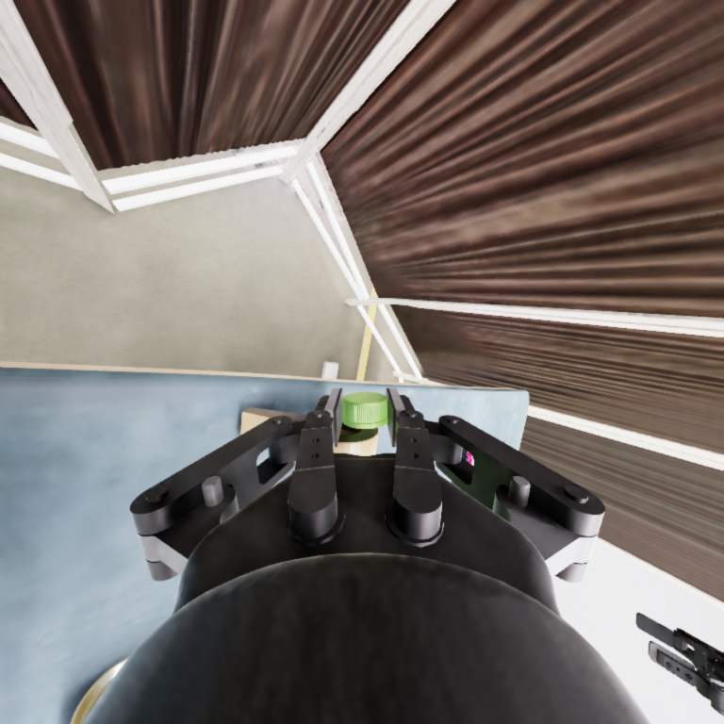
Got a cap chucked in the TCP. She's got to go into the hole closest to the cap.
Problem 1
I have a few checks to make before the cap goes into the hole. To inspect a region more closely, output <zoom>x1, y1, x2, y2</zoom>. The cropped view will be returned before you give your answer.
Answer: <zoom>270, 340, 420, 490</zoom>
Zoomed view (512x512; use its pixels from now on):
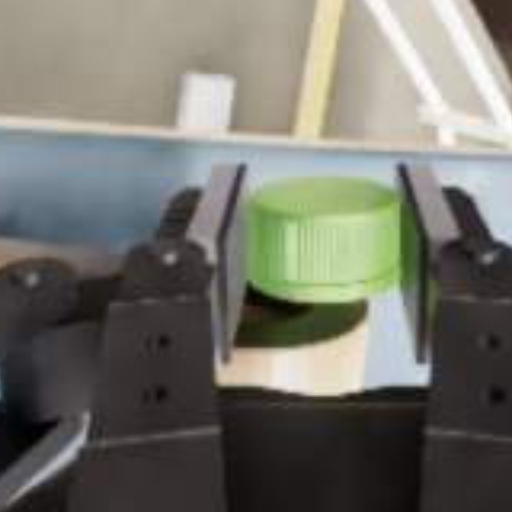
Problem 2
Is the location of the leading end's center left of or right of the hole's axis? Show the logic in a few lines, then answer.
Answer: Leading end at [324, 272], hole at [240, 288]
Gap along the axis ≈ 5.1 mm
Pushed straight in, it lands at [321, 297]
Its miss has a component of 81.1 px right
Scale that way ≈ 5.1 px/mm
Offset = 81.1 / 5.1 = 15.9 mm
Answer: right
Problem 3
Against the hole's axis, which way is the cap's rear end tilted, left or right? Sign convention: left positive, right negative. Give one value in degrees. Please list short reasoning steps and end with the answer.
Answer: Leading end at [324, 272]
10 mm back along its center line: [323, 222]
If it were straight, that would be at [330, 222]
The difference has a component of 6.6 px left
At about 5.15 px/mm, that's 6.6 / 5.15 = 1.3 mm
Its rear end leans asin(1.3 / 10) = 7° that way, so its leading end points right
Answer: 7
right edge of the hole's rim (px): [319, 297]
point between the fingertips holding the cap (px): [322, 221]
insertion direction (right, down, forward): [-0.12, 0.99, 0.11]
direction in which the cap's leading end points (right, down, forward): [0.01, 0.99, 0.11]
